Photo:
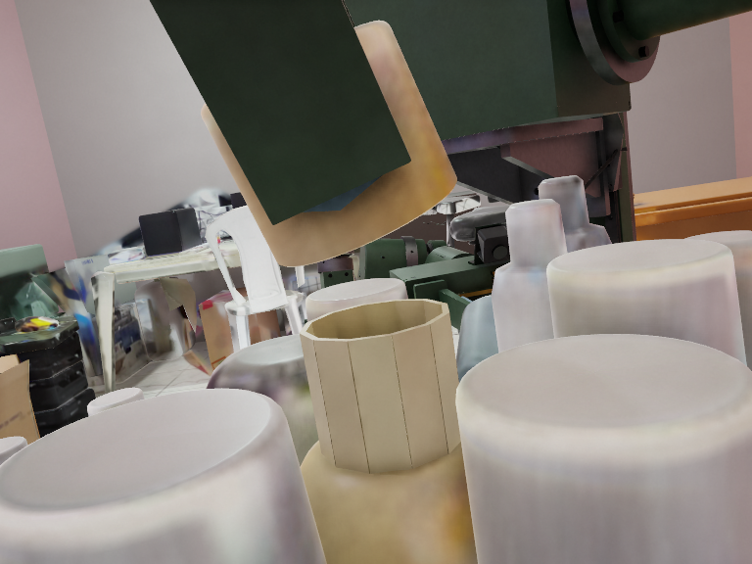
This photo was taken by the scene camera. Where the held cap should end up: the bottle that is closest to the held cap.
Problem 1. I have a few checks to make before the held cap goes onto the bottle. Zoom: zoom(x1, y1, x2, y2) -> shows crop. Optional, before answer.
zoom(170, 100, 540, 470)
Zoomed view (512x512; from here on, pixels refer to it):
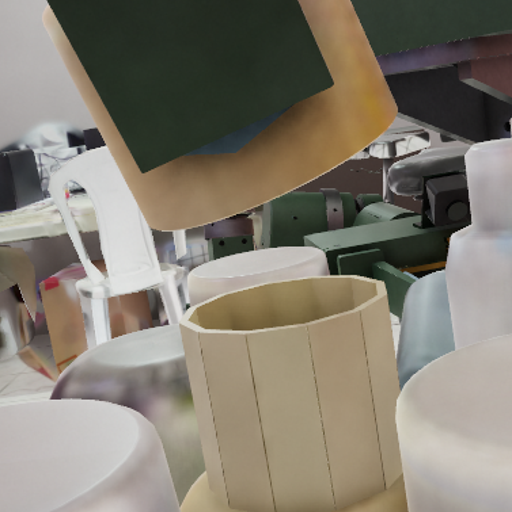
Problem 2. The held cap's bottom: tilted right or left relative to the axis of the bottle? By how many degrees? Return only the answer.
16 degrees right
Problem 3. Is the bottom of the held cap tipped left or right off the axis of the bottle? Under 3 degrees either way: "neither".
Right
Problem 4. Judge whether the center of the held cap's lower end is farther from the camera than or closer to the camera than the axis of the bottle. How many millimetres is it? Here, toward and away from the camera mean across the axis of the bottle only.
9 mm closer
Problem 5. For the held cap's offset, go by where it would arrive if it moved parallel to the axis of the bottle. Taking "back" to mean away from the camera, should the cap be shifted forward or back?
back
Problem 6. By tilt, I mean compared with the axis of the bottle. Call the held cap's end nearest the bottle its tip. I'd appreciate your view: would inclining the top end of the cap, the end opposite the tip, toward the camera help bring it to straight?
No
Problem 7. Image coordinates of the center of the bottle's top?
(283, 301)
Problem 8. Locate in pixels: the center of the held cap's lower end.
(272, 165)
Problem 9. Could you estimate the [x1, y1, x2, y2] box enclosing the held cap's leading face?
[149, 105, 399, 233]
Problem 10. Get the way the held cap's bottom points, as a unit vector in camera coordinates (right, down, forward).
[0.41, 0.86, 0.30]
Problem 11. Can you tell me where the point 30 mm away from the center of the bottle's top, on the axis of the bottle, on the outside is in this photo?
(254, 115)
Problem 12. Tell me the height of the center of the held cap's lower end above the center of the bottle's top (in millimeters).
22
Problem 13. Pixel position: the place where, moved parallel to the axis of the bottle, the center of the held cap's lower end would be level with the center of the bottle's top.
(295, 313)
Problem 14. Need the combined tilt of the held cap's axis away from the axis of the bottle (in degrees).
18
